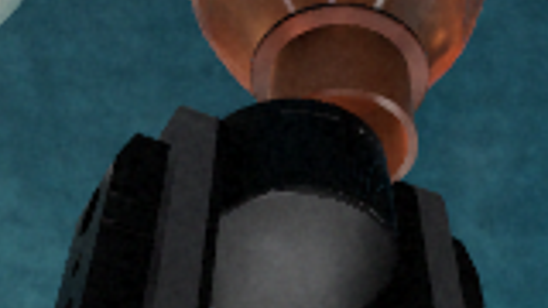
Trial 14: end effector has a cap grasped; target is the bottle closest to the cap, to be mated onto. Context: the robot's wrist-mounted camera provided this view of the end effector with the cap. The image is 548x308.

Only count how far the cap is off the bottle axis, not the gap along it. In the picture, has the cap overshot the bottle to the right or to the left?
It has overshot to the left.
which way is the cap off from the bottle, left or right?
left
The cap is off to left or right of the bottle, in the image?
Left
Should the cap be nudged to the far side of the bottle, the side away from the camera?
Yes
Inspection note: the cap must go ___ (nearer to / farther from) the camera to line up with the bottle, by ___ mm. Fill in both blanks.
Farther from, 3.3 mm
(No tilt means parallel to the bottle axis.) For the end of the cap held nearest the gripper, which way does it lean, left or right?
right
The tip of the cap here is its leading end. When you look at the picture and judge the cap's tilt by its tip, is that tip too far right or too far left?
The tip is too far left.
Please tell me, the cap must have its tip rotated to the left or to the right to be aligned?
To the right.
